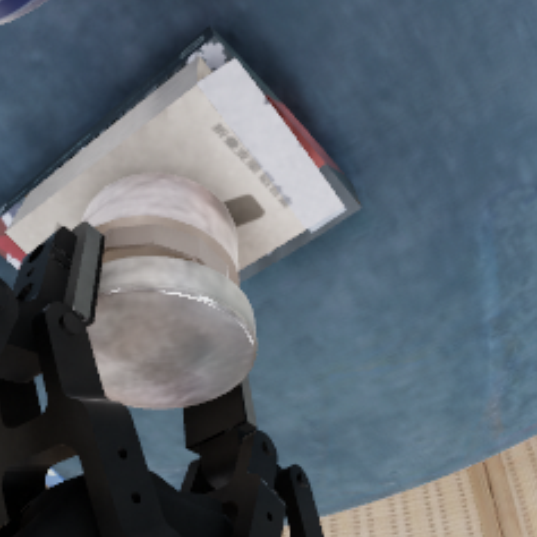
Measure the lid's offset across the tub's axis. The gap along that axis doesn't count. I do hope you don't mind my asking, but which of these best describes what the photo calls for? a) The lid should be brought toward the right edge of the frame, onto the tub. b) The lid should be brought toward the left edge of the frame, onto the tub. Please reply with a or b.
b
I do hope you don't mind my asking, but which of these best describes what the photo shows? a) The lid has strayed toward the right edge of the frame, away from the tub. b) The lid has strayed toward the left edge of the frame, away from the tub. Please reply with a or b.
a
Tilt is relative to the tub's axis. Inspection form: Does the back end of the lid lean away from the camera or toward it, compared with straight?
The back end leans 3° away from the camera.
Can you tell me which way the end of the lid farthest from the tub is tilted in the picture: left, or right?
Right
